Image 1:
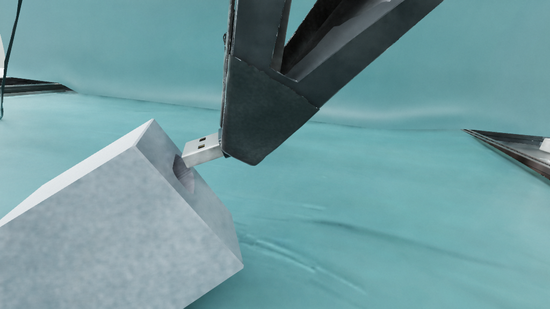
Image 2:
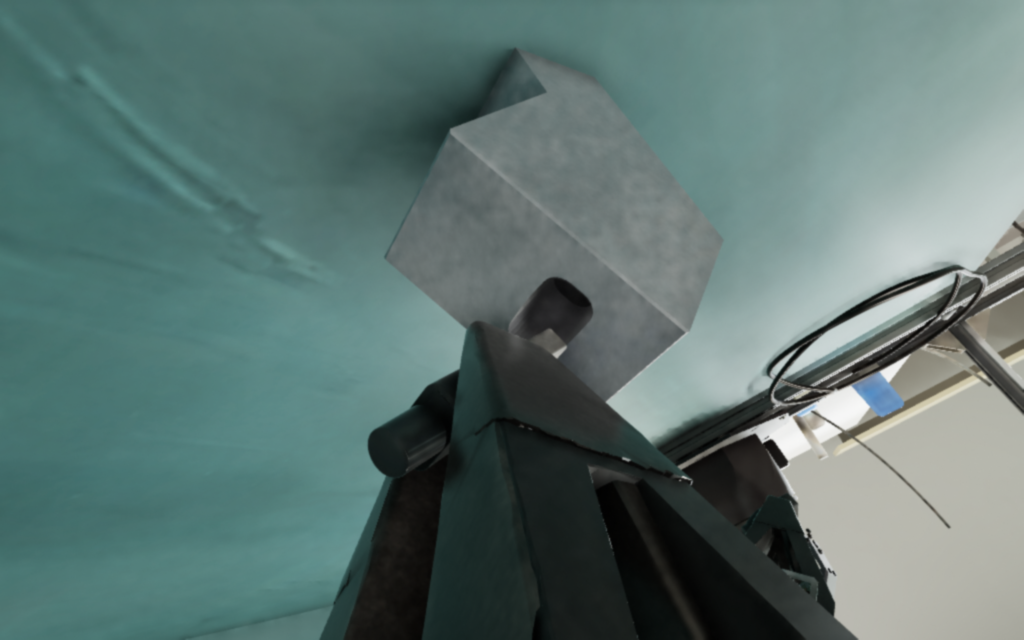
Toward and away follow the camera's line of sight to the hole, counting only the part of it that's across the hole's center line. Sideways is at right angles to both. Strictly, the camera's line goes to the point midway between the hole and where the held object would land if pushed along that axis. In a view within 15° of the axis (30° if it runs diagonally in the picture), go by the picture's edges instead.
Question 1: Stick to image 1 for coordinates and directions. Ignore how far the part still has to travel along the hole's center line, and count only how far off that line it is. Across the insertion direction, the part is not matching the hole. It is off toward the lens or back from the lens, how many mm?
Back from the lens, 4.2 mm.
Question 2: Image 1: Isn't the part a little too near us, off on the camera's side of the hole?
No
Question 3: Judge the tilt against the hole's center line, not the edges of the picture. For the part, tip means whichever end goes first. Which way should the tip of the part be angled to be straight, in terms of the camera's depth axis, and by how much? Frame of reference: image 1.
Toward the camera, 2°
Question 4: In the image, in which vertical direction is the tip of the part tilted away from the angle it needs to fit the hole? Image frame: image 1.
Up
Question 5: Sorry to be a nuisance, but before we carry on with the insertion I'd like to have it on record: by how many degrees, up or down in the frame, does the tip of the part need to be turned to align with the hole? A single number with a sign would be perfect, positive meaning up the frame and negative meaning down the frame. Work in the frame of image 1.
-14°
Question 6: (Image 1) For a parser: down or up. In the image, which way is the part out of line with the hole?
up
